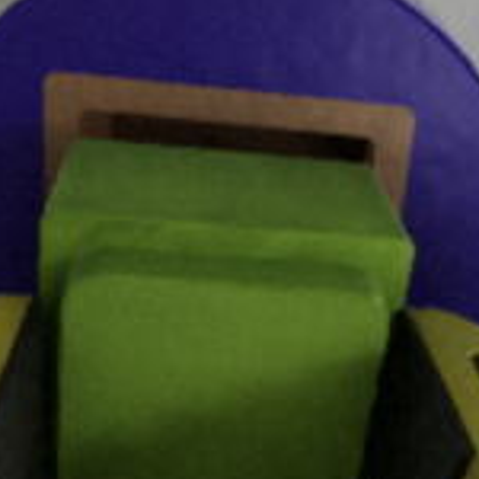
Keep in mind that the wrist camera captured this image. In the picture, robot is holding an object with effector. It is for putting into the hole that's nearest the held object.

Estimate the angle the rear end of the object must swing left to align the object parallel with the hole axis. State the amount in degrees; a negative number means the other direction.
9
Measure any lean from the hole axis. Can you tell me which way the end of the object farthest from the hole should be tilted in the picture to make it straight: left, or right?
Left
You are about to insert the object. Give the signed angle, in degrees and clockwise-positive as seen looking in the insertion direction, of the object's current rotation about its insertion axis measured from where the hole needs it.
+3°
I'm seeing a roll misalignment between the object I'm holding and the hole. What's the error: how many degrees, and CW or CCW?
3° CW
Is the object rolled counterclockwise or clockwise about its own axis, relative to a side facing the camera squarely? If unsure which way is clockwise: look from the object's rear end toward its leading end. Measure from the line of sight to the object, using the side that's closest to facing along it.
Clockwise
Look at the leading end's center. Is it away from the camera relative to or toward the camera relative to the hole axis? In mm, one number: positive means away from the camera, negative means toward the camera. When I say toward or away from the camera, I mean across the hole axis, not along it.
0
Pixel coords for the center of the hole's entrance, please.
(218, 257)
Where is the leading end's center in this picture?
(211, 284)
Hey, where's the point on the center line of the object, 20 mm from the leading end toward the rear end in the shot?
(215, 393)
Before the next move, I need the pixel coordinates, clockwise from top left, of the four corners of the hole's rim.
(78, 108), (376, 138), (343, 392), (78, 363)
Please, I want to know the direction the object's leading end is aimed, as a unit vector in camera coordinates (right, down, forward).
[-0.10, -0.36, 0.93]
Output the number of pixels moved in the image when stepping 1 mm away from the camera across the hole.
7.6
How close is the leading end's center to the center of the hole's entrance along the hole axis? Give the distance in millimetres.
6 mm
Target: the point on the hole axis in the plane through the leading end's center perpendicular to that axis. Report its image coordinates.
(210, 282)
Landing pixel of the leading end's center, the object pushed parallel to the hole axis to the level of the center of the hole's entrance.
(218, 259)
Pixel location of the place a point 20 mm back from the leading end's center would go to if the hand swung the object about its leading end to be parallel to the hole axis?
(178, 390)
